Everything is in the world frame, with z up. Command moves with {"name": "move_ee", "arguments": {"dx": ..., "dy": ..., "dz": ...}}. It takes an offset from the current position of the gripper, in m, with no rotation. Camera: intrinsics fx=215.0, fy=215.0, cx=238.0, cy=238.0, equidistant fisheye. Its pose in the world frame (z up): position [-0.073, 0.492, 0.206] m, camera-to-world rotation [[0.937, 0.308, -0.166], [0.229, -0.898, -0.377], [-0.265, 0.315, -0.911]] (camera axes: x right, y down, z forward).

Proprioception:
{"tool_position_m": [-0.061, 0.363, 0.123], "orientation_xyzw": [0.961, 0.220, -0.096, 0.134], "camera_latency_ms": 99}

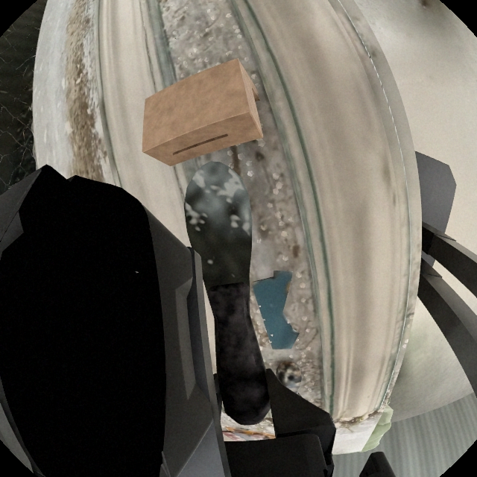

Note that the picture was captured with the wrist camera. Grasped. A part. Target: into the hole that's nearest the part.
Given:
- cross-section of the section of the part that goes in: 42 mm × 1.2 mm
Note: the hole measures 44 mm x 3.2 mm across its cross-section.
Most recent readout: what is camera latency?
99 ms
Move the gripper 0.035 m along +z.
{"name": "move_ee", "arguments": {"dx": 0.000, "dy": 0.000, "dz": 0.035}}
